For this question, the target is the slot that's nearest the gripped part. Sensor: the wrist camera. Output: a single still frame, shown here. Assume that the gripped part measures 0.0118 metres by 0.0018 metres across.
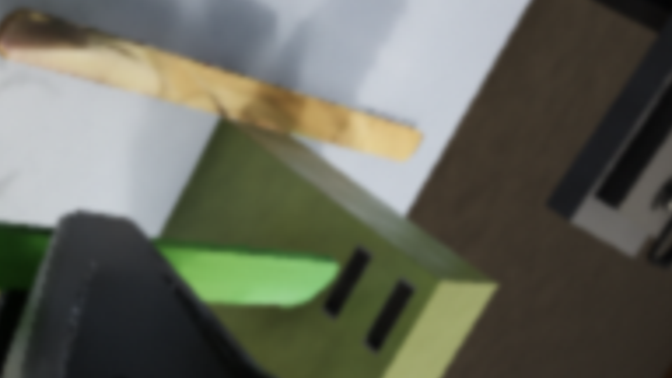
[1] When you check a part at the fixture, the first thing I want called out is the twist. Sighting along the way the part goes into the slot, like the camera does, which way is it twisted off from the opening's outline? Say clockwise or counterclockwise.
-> clockwise
